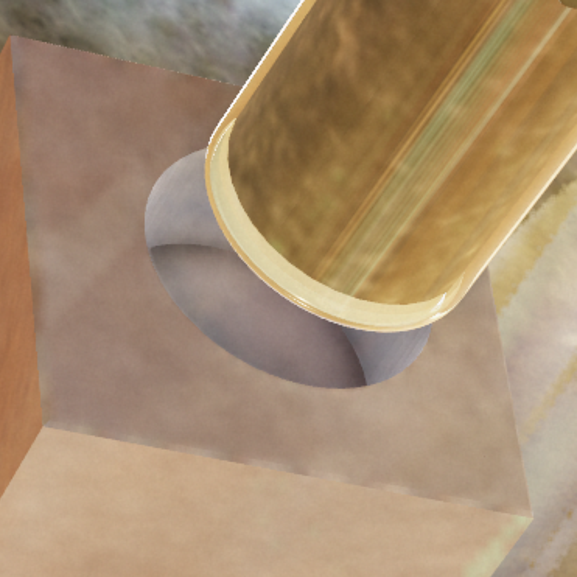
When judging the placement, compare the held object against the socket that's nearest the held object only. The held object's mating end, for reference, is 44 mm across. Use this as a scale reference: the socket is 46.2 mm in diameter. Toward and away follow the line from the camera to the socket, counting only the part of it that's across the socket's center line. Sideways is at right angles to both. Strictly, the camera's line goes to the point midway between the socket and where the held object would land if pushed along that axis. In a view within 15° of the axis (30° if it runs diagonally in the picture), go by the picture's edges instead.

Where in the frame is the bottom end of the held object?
(331,223)

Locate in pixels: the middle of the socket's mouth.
(290,264)

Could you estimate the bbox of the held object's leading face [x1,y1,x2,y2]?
[201, 112, 458, 338]

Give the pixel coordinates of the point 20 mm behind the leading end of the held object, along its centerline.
(394,136)

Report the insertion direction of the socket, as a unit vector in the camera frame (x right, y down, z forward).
[-0.38, 0.62, 0.69]

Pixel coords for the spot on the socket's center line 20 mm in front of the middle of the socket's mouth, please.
(345,176)

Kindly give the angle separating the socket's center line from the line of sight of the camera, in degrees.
48

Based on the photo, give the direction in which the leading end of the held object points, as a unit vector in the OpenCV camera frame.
[-0.43, 0.61, 0.67]

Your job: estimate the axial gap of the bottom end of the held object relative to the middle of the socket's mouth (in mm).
4

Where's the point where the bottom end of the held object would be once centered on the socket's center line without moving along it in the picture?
(301,246)

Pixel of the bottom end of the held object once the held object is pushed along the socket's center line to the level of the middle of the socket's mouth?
(320,241)

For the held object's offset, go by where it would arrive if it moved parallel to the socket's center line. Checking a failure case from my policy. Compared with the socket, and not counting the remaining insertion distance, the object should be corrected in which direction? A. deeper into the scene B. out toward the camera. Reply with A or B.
B

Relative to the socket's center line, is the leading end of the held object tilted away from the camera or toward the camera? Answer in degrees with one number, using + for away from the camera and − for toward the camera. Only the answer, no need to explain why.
-1

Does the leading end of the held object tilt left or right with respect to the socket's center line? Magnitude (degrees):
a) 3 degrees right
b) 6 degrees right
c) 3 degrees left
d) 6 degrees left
c

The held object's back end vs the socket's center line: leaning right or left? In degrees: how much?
3 degrees right
